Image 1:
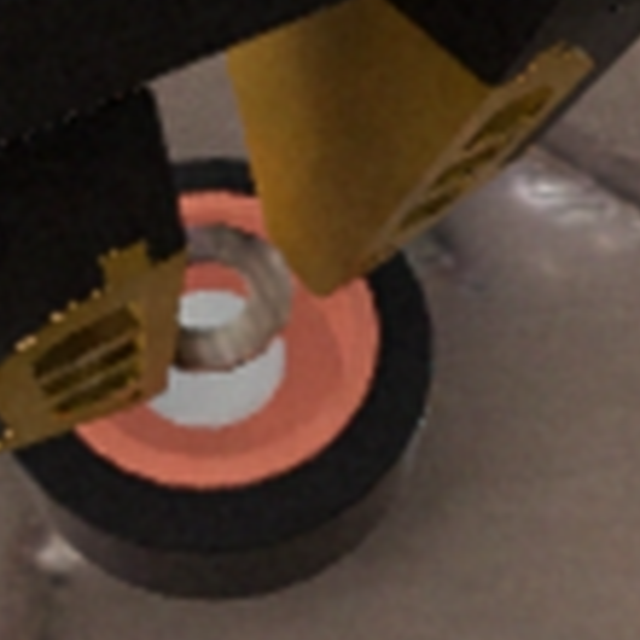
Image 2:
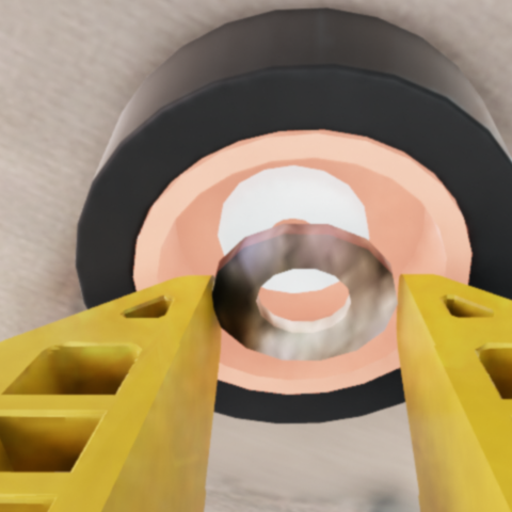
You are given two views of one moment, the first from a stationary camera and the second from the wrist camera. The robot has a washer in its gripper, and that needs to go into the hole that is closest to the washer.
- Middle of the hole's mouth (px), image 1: (210, 323)
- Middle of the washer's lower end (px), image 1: (206, 299)
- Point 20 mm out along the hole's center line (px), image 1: (201, 238)
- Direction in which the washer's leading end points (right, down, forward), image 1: [-0.03, 0.57, 0.82]
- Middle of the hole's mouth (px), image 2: (298, 281)
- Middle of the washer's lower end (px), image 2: (303, 291)
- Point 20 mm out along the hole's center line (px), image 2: (300, 400)
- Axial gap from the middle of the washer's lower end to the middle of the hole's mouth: 3.6 mm
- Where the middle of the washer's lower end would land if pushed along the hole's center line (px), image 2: (303, 272)
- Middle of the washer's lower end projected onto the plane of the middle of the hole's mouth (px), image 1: (208, 313)
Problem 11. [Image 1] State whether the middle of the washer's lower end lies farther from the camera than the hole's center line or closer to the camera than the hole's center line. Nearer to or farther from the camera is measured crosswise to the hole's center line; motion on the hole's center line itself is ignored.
Farther
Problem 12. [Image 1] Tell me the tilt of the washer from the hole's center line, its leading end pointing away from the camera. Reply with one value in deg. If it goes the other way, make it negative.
+1.5
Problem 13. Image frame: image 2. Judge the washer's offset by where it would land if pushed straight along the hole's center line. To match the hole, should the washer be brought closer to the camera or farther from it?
Farther
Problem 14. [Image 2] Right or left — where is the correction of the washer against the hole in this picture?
Left
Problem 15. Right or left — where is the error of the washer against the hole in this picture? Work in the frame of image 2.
Right
